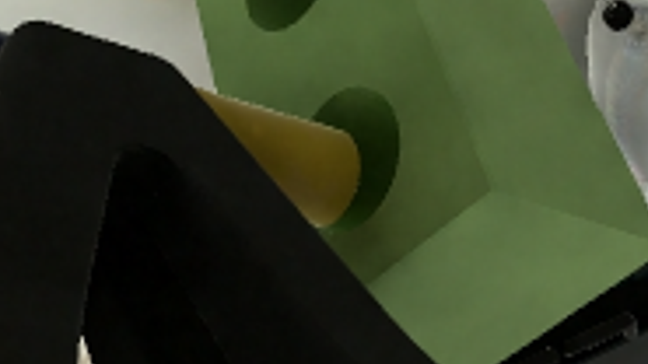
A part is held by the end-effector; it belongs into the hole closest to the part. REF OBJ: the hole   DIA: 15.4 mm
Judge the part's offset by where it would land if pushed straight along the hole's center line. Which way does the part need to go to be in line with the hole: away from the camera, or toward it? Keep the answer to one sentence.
It needs to go away from the camera.
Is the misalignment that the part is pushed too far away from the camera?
No
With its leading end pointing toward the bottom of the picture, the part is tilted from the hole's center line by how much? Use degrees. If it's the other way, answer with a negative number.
-1
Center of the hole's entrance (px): [345, 158]
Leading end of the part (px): [332, 178]
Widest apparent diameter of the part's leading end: 99 px
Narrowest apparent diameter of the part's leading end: 59 px
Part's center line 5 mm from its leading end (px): [293, 168]
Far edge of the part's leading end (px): [305, 170]
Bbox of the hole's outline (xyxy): [294, 86, 400, 233]
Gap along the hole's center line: 2.8 mm
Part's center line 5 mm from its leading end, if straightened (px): [296, 168]
